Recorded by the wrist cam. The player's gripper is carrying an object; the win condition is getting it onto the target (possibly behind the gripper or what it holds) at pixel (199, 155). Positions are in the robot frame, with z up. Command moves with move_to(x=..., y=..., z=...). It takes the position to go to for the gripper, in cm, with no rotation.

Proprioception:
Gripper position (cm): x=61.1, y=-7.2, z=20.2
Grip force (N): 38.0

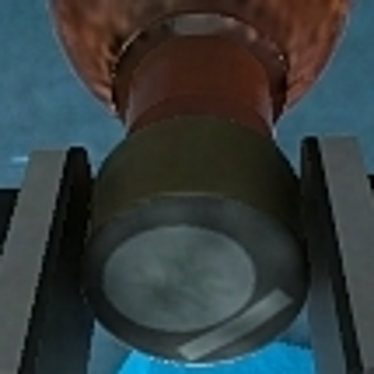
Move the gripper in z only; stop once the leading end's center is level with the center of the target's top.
move_to(x=61.1, y=-7.2, z=18.7)
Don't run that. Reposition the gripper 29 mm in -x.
move_to(x=58.2, y=-7.2, z=20.2)
